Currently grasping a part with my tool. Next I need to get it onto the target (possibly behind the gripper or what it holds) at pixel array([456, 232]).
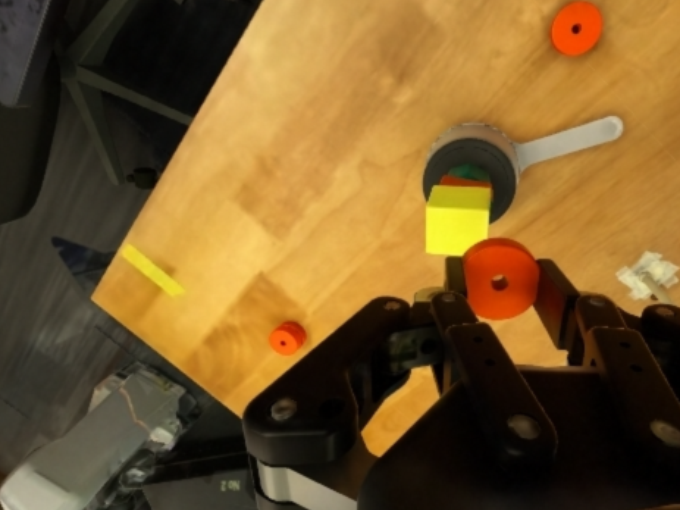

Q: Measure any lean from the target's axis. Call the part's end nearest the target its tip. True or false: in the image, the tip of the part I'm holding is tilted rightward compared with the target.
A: False
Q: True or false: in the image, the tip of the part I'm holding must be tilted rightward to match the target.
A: True
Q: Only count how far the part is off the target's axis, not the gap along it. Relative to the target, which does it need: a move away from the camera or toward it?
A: toward
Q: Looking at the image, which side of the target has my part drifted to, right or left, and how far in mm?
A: Right, 21 mm
